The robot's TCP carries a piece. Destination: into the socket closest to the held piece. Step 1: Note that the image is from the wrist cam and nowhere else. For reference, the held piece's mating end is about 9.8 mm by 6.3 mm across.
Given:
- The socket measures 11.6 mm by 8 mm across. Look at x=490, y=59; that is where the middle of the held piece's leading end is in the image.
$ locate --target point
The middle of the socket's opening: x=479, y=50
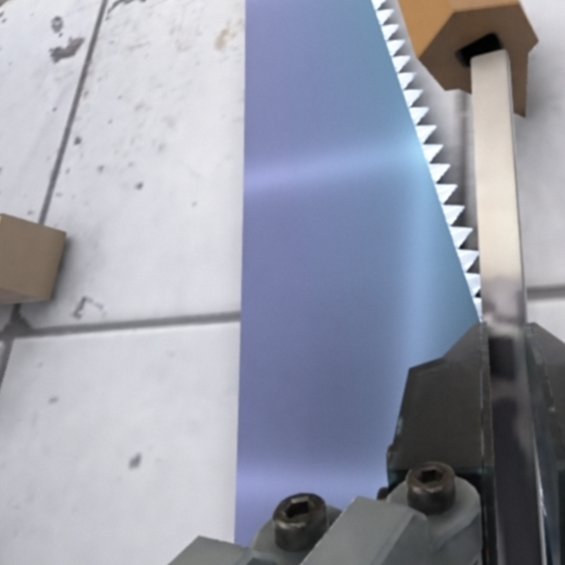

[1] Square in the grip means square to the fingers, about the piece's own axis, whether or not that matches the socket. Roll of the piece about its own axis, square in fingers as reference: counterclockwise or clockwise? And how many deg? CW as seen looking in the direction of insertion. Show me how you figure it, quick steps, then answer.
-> Across its leading end, its midline runs from x=472, y=62 to x=508, y=56
Square in the fingers, that would run from x=471, y=60 to x=508, y=58
So it's rolled about 10° counterclockwise
Answer: 10° counterclockwise
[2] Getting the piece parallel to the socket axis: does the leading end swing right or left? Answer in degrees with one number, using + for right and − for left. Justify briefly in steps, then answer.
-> Leading end at x=490, y=59
50 mm back along its center line: x=500, y=230
If it were straight, that would be at x=554, y=221
The difference has a component of 52.6 px left
At about 4.42 px/mm, that's 52.6 / 4.42 = 11.9 mm
Its rear end leans asin(11.9 / 50) = 14° that way, so its leading end points right
Answer: -14
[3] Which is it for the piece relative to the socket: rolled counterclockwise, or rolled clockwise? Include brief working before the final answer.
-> Across its leading end, its midline runs from x=472, y=62 to x=508, y=56
Matched to the socket, that would run from x=473, y=65 to x=507, y=54
So it's rolled about 11° clockwise
Answer: clockwise
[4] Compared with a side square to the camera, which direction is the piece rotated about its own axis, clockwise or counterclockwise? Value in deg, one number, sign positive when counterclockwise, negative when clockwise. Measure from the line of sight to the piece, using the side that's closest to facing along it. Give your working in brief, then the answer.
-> Across its leading end, its midline runs from x=472, y=62 to x=508, y=56
Square to the camera, that would run from x=471, y=61 to x=508, y=58
So it's rolled about 8° counterclockwise
Answer: 8
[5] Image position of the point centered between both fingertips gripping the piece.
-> x=505, y=332
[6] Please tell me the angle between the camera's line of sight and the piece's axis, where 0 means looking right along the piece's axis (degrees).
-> 49
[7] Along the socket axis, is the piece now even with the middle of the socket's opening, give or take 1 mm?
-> no
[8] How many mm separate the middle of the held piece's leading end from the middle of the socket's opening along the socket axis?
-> 4.0 mm
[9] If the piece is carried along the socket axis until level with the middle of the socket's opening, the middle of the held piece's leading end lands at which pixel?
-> x=485, y=48
